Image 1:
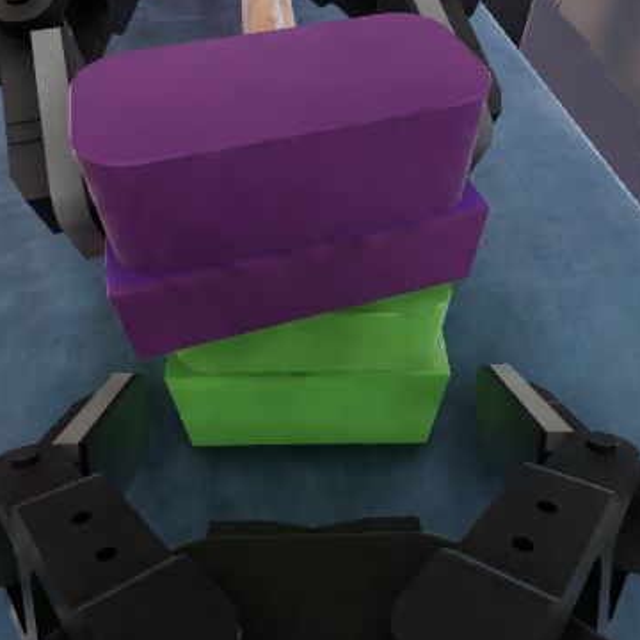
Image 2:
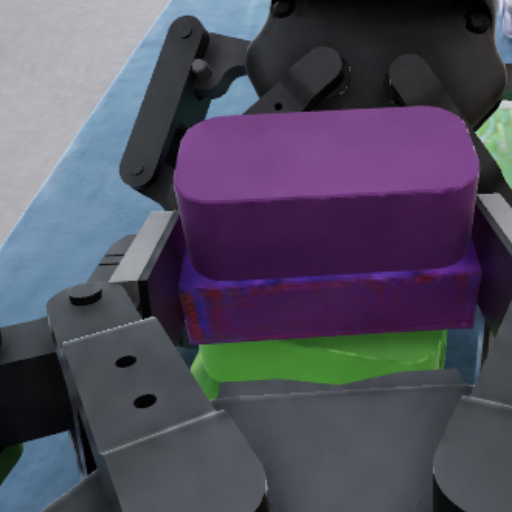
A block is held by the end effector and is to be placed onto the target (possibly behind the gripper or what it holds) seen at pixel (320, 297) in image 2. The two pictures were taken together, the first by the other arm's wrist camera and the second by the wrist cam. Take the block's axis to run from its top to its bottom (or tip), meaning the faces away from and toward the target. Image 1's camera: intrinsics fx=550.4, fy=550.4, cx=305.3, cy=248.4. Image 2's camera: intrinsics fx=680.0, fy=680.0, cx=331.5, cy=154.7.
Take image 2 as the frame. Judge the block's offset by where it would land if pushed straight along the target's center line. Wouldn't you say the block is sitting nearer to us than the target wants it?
No

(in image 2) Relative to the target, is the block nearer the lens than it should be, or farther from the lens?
Farther

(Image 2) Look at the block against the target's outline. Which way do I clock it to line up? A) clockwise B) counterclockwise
A

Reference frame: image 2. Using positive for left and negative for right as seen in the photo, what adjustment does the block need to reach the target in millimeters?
+2 mm

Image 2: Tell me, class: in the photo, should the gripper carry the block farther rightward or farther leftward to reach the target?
It should carry it farther leftward.

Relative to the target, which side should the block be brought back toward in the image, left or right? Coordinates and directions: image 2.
Left
